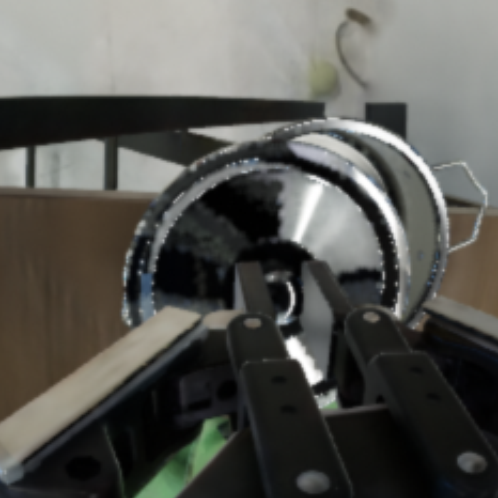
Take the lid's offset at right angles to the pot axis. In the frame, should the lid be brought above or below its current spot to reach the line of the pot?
Above
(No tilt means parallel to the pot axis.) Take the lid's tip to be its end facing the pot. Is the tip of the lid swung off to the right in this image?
Yes.
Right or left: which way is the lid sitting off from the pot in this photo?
left
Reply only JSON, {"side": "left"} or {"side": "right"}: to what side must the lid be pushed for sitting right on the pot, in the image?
{"side": "right"}
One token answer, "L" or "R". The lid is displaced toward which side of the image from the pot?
L
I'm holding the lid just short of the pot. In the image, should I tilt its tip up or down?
Up
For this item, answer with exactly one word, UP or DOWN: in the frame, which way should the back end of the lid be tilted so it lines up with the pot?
DOWN
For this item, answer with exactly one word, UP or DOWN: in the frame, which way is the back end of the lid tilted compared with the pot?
UP
